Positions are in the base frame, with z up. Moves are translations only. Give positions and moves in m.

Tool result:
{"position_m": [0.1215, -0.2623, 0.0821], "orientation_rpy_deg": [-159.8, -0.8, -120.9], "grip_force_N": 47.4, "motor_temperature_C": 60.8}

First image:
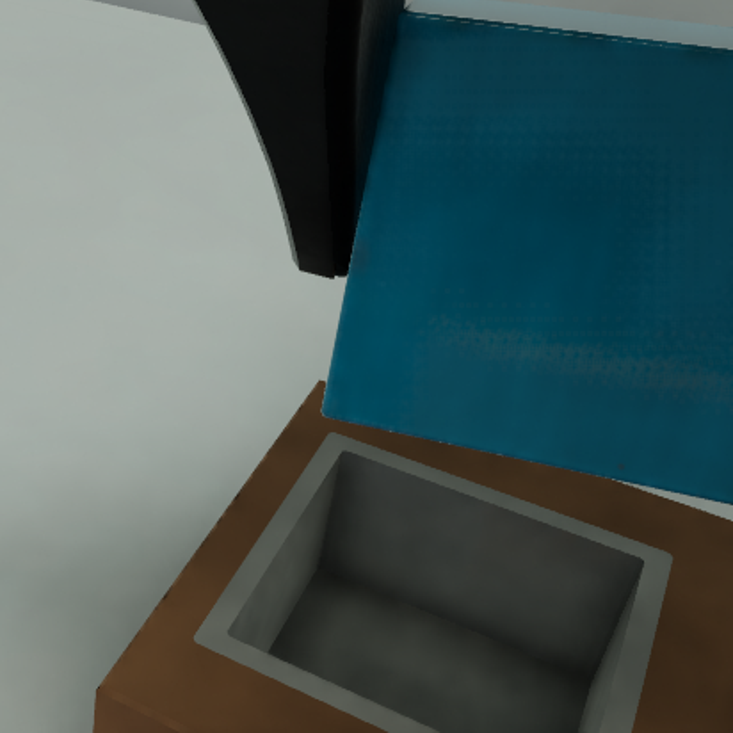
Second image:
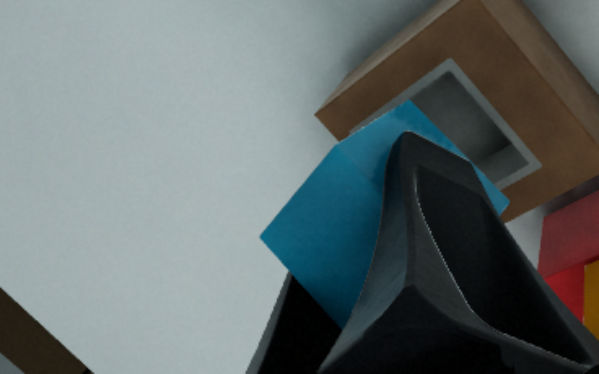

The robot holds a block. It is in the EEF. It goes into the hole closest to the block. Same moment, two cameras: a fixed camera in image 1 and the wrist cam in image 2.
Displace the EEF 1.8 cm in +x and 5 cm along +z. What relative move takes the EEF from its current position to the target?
[0.0180, 0.0000, 0.0500]

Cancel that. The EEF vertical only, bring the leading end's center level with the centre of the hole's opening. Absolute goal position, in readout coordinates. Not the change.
[0.1215, -0.2623, 0.0520]
